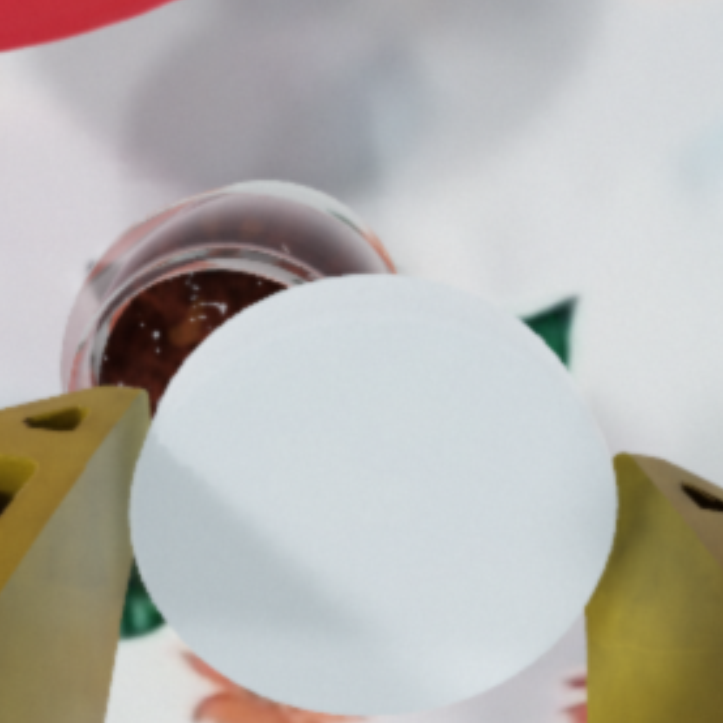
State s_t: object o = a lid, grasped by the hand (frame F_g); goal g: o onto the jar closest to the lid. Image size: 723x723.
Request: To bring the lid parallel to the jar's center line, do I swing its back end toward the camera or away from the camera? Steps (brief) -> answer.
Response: If it were straight, the lid would be seen about 27° from end-on
It's seen about 32° from end-on
Its back end leans 32 - 27 = 5° away from the camera, so its leading end points toward the camera
Answer: toward

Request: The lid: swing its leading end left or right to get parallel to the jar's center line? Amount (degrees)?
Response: right, 2 deg
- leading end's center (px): [372, 497]
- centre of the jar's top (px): [220, 421]
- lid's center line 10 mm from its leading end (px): [375, 545]
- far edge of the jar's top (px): [202, 562]
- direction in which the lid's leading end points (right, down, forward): [-0.08, -0.52, 0.85]
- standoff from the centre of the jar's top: 25.3 mm
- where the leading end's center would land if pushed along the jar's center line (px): [367, 423]
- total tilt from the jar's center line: 5 deg
